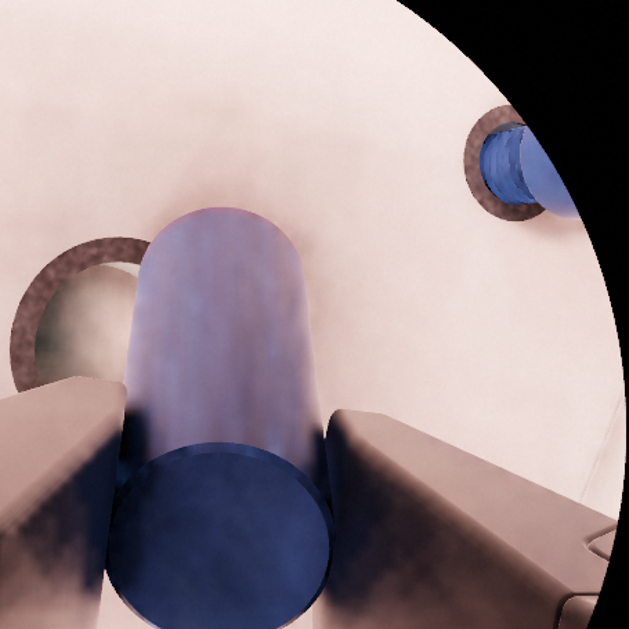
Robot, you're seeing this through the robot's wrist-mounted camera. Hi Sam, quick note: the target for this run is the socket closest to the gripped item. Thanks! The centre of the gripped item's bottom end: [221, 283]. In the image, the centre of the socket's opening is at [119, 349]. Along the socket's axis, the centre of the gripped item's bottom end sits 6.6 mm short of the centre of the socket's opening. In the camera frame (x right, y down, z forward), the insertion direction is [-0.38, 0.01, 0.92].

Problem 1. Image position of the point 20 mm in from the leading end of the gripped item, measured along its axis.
[221, 370]

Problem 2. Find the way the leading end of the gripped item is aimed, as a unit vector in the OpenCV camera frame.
[-0.01, -0.38, 0.92]

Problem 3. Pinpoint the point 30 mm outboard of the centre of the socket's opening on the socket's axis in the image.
[236, 355]

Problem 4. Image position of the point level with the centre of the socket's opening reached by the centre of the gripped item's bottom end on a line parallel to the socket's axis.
[196, 285]

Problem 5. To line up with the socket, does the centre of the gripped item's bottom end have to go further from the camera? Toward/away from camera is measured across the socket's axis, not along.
no

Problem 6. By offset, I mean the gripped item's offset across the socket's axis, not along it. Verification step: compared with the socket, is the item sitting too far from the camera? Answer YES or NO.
YES

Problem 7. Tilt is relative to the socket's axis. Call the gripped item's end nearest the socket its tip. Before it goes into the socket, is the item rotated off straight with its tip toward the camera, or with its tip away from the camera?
It's rotated with its tip away from the camera.

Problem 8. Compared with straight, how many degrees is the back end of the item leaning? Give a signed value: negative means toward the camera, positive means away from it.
-22°

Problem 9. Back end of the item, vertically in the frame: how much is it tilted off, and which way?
23°, down

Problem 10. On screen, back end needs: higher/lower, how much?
Higher, 23°
